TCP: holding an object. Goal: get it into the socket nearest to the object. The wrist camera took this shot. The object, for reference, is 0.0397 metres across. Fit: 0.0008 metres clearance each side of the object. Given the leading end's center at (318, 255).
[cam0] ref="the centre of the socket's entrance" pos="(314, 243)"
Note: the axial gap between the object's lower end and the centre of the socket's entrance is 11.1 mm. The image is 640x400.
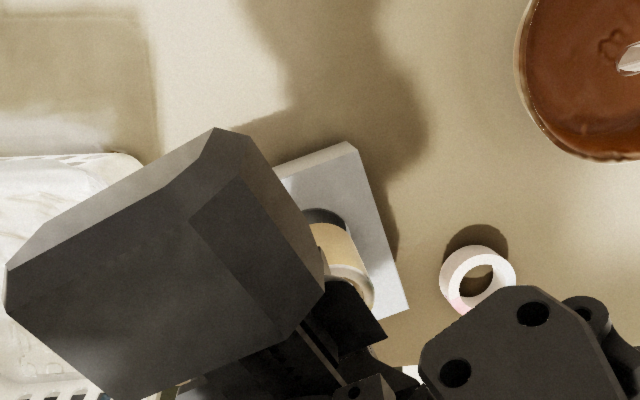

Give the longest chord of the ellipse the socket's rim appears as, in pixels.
74 px

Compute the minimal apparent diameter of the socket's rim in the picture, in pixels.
69 px

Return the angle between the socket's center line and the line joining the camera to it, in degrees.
21°

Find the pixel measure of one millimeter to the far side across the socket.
1.7

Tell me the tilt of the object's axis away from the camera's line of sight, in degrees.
34°

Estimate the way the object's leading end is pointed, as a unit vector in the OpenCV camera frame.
[-0.17, -0.42, 0.89]

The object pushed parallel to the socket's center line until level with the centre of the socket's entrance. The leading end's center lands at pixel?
(316, 248)

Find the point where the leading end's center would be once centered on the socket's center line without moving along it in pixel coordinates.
(316, 251)

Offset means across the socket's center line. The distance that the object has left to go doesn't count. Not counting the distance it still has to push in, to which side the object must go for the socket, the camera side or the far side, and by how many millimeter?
To the camera side, 3 mm.

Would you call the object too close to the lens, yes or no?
No

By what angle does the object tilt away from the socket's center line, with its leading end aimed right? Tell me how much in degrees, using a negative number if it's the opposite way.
-1

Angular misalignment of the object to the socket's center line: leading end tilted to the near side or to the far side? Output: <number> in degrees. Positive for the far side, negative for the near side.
-11

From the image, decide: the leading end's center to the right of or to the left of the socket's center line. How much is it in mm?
0 mm

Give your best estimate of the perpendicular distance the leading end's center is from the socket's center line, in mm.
3 mm
